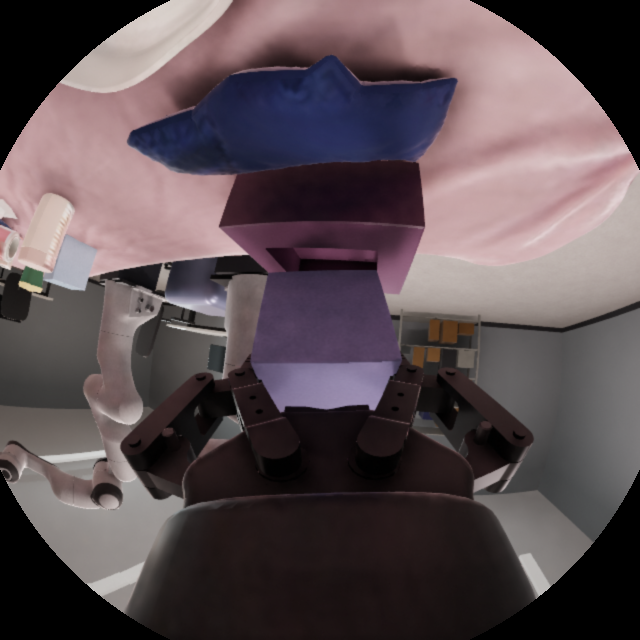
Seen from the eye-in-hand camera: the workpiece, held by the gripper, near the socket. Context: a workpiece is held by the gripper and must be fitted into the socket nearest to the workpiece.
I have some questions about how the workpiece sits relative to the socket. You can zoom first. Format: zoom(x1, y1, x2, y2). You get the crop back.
zoom(220, 200, 450, 430)
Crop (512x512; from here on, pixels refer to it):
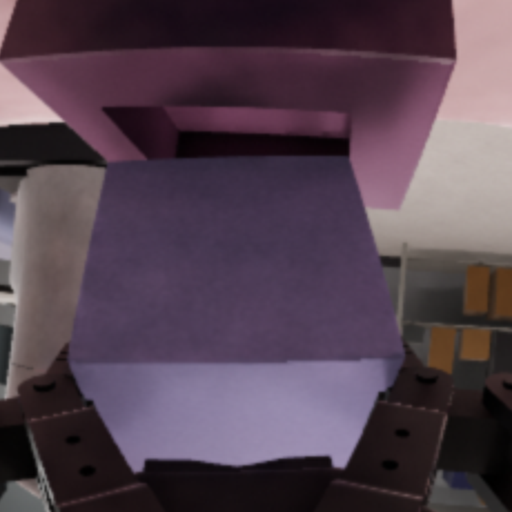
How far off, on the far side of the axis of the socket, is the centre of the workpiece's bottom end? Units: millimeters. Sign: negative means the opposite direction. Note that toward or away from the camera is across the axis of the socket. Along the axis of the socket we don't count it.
4.7
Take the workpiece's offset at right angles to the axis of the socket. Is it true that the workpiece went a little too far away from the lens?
Yes
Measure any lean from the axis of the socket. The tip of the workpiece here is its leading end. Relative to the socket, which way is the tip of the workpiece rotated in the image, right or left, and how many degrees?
Left, 6 degrees
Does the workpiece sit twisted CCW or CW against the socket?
It sits twisted 8° CW.
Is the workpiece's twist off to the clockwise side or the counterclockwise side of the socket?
clockwise
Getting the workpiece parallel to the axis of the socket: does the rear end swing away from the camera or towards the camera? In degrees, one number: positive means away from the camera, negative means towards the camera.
35
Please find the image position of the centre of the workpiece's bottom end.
[230, 243]
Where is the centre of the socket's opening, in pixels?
[240, 155]
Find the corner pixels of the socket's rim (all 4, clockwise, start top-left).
[99, 106], [351, 113], [347, 195], [169, 184]
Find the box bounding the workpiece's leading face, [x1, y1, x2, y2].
[107, 153, 349, 312]
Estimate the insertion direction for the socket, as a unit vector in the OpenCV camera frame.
[0.13, -0.98, 0.16]
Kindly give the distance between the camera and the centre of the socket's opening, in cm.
18.3 cm
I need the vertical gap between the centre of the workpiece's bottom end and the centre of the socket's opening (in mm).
29.3 mm
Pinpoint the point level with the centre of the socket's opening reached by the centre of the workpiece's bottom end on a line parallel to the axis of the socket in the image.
[240, 160]
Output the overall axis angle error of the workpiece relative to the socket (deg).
36°
